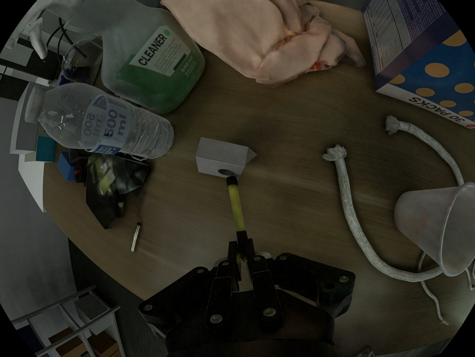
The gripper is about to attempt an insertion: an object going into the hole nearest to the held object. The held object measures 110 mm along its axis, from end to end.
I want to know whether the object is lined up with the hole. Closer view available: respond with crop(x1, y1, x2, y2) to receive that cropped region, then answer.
crop(180, 130, 280, 230)
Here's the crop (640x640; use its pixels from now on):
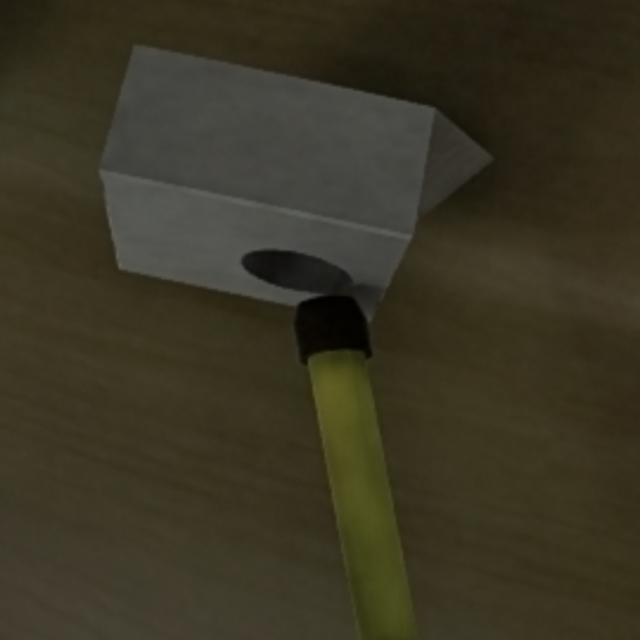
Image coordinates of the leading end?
(327, 304)
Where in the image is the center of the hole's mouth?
(296, 272)
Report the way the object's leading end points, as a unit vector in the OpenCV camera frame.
[-0.10, -0.96, 0.27]
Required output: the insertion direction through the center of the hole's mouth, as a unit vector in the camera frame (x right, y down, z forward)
[0.17, -0.94, 0.30]
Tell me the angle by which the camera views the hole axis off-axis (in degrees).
71.4°
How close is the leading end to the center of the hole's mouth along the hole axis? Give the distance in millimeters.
3.4 mm
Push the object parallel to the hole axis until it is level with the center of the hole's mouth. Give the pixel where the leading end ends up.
(331, 284)
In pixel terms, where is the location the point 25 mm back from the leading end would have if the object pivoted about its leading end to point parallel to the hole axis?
(297, 460)
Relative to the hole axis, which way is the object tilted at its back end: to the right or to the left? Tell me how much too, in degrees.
Right, 15.5°
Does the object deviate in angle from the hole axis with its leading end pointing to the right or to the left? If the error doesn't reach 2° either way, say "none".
Left
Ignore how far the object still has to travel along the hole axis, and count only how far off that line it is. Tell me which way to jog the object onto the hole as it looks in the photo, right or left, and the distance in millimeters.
Left, 5.8 millimeters
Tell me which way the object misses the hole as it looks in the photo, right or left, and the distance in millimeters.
Right, 5.8 millimeters
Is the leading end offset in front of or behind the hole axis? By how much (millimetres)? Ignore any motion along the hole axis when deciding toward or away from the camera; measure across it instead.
Behind, 2.4 mm
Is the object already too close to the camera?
No
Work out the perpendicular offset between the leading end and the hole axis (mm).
6.2 mm
